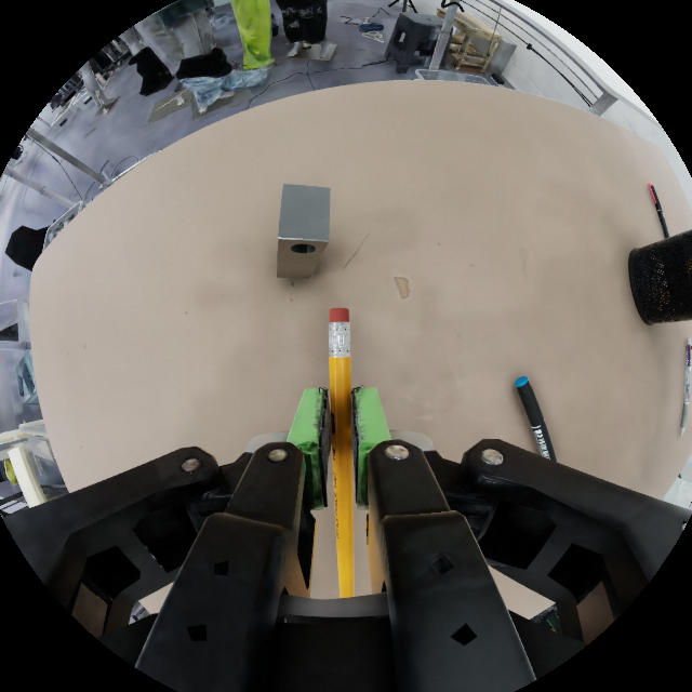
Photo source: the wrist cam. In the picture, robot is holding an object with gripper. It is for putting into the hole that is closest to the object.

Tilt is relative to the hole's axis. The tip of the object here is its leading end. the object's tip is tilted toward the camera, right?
yes
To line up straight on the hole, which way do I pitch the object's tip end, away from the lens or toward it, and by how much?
Away from the lens, 2°
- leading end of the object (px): (338, 308)
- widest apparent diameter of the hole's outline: 25 px
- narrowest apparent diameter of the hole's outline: 9 px
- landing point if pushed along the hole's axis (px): (339, 242)
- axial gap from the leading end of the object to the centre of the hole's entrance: 25.0 mm
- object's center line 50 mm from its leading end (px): (342, 446)
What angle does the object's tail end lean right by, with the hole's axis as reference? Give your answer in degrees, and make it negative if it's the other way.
+1
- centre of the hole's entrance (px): (303, 248)
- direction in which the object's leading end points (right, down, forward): [-0.02, -1.00, -0.03]
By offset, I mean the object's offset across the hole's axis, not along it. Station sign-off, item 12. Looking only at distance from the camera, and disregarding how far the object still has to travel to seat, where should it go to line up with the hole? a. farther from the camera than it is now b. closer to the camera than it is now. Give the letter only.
a
